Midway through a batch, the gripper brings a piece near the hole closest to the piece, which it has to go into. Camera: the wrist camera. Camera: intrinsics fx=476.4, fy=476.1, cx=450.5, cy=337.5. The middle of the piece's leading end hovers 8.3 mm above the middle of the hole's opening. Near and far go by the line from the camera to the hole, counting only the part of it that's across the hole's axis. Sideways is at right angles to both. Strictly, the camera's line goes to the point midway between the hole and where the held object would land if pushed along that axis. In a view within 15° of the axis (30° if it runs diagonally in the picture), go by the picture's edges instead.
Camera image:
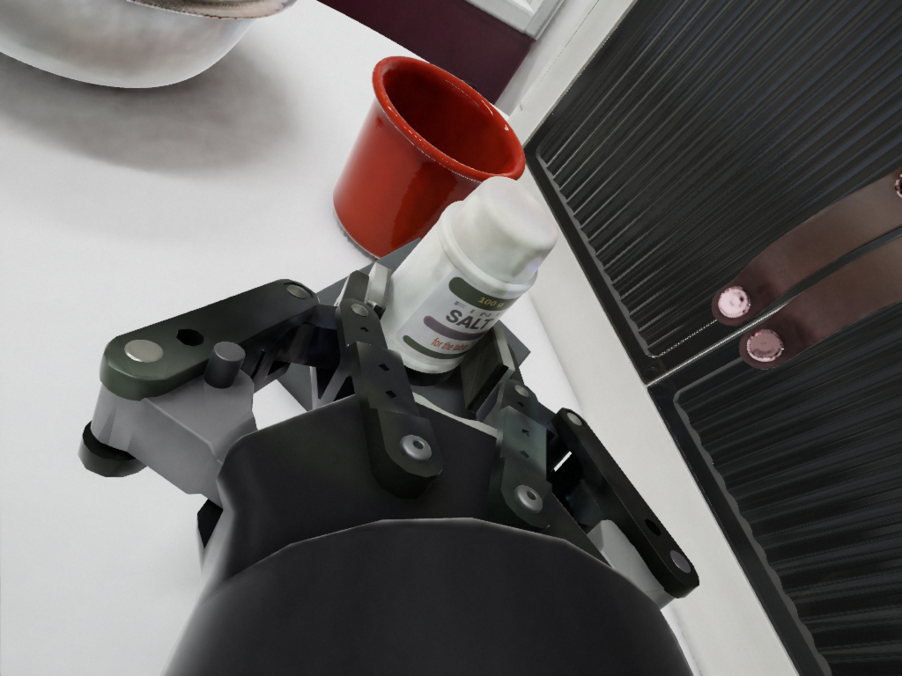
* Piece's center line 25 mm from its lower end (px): (451,288)
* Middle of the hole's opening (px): (411,337)
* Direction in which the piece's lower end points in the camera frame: [-0.51, 0.52, 0.68]
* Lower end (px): (419,325)
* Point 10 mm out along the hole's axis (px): (422,324)
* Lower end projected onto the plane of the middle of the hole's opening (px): (410,336)
